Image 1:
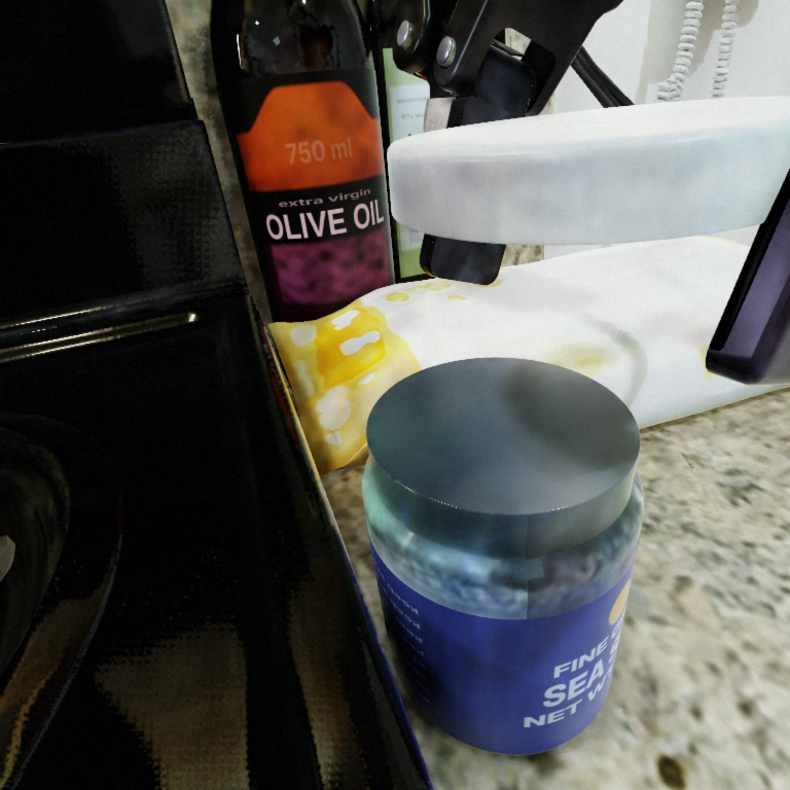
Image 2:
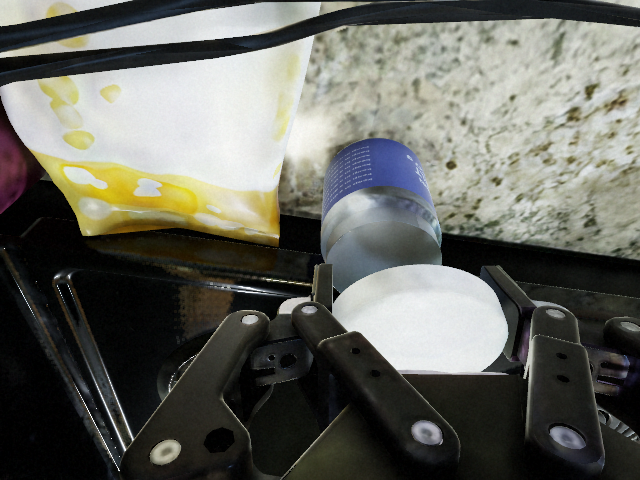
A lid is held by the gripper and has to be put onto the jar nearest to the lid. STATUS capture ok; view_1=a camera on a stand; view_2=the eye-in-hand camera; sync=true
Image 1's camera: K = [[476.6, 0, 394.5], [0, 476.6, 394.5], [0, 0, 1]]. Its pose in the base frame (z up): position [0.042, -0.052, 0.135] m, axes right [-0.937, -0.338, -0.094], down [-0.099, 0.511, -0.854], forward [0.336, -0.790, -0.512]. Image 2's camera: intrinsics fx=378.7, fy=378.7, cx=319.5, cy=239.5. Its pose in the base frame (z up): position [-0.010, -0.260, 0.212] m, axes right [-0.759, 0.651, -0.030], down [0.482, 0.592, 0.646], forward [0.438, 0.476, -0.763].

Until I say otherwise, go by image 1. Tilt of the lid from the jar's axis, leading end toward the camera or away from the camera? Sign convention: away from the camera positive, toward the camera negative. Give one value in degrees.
+1

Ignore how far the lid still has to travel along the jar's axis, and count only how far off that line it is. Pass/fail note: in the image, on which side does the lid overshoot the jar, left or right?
Right

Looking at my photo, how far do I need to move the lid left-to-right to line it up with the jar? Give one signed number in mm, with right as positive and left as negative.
-13.1 mm

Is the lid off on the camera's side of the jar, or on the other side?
the other side

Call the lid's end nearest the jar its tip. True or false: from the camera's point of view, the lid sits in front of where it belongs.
False

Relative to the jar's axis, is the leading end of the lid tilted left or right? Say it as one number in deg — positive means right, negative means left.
+1

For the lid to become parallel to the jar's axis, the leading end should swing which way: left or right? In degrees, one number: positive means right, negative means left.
-1

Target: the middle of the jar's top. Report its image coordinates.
[495, 415]

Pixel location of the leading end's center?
[577, 193]

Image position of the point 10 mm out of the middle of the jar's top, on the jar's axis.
[496, 375]

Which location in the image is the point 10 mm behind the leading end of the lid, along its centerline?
[583, 129]

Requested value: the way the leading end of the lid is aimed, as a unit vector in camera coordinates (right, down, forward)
[0.11, 0.85, 0.52]

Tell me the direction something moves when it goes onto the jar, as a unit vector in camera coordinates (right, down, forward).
[0.09, 0.85, 0.51]

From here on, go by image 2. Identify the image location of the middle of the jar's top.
[383, 267]

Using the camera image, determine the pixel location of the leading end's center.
[411, 323]

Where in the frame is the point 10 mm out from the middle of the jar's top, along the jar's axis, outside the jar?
[385, 282]

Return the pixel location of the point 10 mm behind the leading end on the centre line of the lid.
[415, 345]

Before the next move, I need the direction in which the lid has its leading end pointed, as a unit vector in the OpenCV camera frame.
[0.03, -0.66, 0.75]

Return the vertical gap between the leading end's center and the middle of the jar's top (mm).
44.3 mm

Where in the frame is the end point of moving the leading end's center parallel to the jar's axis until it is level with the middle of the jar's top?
[397, 248]

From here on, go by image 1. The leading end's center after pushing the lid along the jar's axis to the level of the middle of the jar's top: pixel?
[557, 406]
